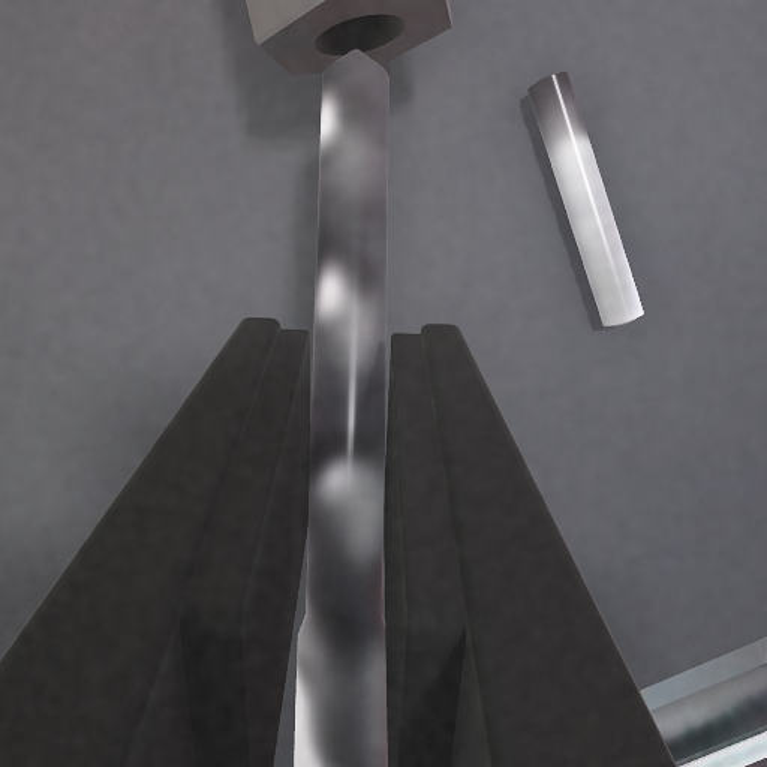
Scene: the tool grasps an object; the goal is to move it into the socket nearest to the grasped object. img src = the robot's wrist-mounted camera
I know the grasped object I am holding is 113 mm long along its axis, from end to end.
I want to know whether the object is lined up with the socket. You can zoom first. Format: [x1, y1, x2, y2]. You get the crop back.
[160, 0, 560, 400]
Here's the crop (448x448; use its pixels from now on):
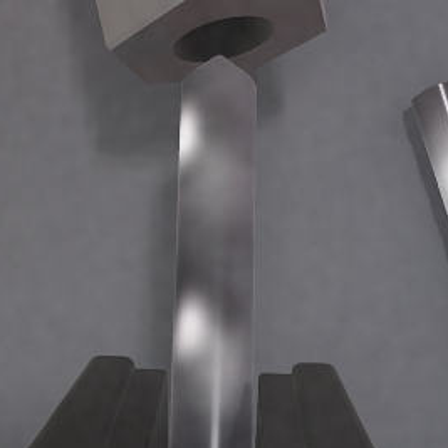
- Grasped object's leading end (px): [219, 57]
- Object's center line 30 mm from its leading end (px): [213, 331]
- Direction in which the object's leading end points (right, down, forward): [0.02, -0.99, 0.11]
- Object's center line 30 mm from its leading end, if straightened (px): [278, 333]
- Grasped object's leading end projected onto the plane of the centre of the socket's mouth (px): [213, 31]
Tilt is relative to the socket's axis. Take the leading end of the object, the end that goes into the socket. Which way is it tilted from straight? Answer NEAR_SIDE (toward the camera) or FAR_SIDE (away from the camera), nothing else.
FAR_SIDE
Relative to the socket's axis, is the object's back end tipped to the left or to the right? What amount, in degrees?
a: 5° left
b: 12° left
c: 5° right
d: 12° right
b
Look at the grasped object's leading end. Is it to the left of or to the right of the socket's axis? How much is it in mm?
Left, 0.8 mm
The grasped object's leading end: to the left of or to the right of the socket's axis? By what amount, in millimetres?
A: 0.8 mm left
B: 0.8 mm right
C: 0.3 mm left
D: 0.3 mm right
A
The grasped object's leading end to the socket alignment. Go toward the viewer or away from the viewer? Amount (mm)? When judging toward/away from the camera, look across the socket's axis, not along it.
Away, 3.1 mm
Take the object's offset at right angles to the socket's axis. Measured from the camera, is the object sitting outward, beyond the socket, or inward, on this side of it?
Inward
